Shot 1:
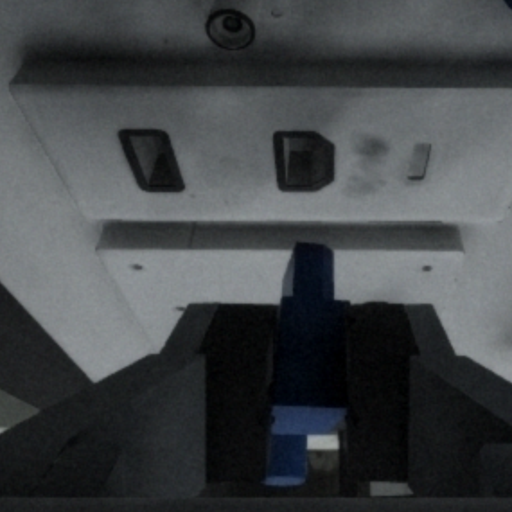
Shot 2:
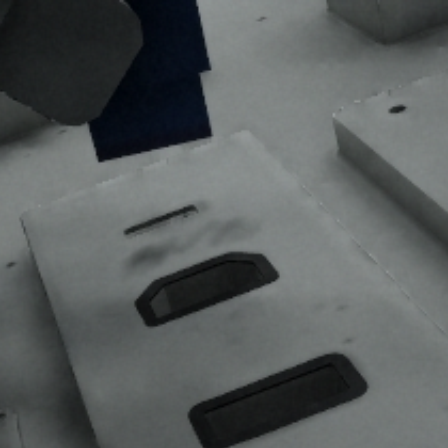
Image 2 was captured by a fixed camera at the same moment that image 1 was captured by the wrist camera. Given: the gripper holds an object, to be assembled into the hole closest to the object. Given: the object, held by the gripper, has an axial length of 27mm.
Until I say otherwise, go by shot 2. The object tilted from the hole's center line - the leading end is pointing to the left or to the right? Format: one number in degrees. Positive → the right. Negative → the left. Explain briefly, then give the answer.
Leading end at [154, 140]
10 mm back along its center line: [139, 79]
If it were straight, that would be at [136, 80]
The difference has a component of 3.9 px to the right
At about 6.69 px/mm, that's 3.9 / 6.69 = 0.6 mm
Its tail end leans asin(0.6 / 10) = 3° that way, so its leading end points to the left
Answer: -3

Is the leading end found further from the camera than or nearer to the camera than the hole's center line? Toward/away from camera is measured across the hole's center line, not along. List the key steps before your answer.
Shot 2: leading end at [154, 140], hole at [202, 284]
Shot 1: leading end at [308, 263], hole at [304, 163]
Let g be the gap along the axis, d the offset away from shot 2's camera, and s the offset to the right in shot 2
s ≈ -0.6 mm
In shot 2 it looks 23.5 mm out along the axis: 0.87 g + 0.5 d = 23.5
In shot 1 it looks 1.7 mm across the axis (right is positive): 1.0 d - 0.07 s = 1.7
Solving: g = 26.1 mm, d = 1.7 mm
Answer: Further
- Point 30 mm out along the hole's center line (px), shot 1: [298, 283]
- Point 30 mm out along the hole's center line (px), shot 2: [152, 120]
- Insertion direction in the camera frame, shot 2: [0.28, 0.82, 0.50]
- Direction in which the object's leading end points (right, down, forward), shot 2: [0.22, 0.84, 0.50]
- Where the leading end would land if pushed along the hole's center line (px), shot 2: [197, 281]
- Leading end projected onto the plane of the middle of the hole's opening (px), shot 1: [311, 162]

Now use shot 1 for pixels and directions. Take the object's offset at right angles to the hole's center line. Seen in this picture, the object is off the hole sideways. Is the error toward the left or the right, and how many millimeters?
Toward the right, 1.7 mm

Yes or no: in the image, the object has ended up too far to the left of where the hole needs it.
No
